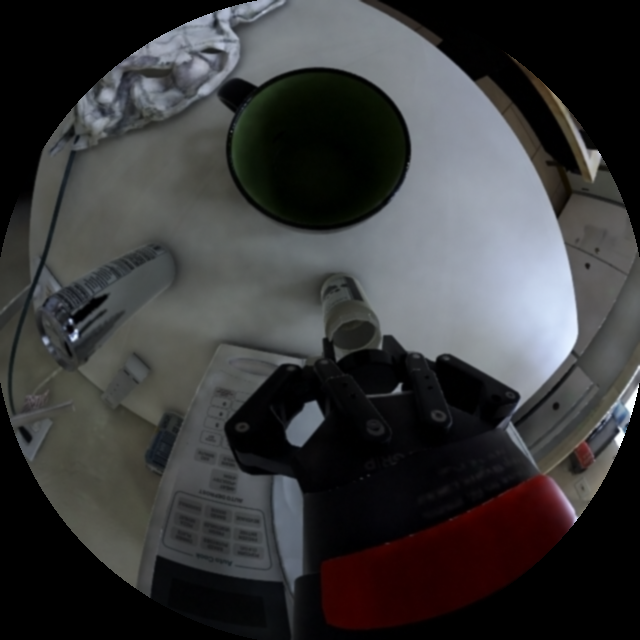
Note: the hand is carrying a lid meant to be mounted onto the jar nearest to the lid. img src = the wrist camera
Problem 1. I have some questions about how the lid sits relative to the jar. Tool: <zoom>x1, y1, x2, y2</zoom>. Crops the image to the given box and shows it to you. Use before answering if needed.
<zoom>290, 300, 410, 420</zoom>
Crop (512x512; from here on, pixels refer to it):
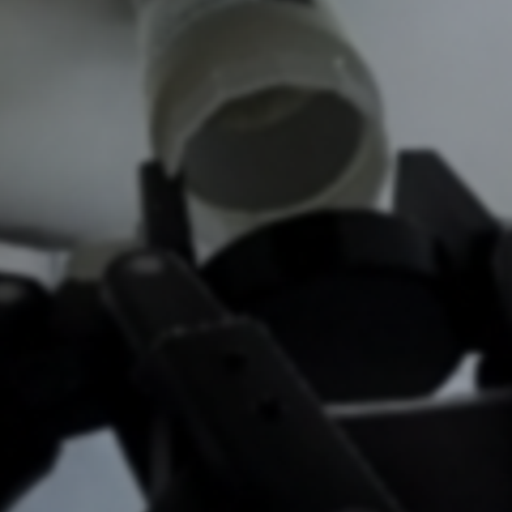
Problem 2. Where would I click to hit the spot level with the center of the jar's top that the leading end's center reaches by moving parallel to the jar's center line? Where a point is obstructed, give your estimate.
(295, 225)
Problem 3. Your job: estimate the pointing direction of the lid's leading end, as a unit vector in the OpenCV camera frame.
[-0.03, -0.61, 0.79]
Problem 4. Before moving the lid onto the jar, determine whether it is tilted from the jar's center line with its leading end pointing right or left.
right
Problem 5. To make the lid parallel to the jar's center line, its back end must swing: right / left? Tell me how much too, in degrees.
right, 2.4°
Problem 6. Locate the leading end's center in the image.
(318, 306)
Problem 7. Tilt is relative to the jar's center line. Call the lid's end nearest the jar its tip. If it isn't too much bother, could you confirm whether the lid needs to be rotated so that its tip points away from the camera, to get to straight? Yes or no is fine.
Yes
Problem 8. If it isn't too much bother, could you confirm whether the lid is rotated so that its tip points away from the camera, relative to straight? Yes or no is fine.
No
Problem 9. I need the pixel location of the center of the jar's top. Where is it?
(280, 175)
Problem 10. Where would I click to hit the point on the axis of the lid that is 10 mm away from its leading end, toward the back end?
(328, 357)
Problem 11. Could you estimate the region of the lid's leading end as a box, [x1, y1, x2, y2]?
[177, 207, 454, 387]
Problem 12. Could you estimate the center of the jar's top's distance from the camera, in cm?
16.1 cm
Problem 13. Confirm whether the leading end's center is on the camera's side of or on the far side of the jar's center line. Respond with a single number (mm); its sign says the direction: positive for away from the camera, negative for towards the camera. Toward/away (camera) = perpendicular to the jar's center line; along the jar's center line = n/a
11.4
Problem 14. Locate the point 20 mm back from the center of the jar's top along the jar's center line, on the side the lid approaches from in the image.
(302, 253)
